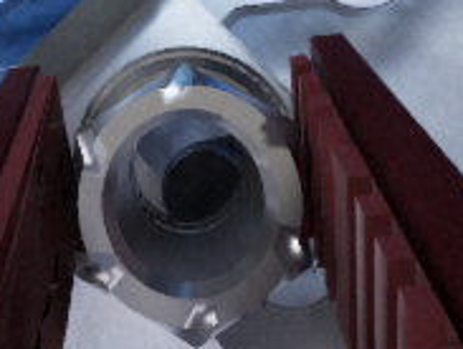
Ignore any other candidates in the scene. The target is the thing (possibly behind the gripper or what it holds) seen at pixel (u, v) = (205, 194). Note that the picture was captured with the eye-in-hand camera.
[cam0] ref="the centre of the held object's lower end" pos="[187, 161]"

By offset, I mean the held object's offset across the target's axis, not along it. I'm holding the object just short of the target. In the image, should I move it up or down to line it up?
down
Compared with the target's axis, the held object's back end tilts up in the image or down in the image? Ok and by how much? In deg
5 degrees down
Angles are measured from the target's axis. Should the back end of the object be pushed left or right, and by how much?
Left, 11°
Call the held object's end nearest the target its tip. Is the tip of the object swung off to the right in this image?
No.
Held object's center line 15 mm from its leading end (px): [188, 181]
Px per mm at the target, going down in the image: 7.3
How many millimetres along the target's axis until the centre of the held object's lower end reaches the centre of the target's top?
Can't tell exactly when looking along the axis: probably 5 to 16 mm. A side view would settle it.
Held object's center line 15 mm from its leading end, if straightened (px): [164, 169]
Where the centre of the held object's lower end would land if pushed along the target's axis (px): [195, 158]
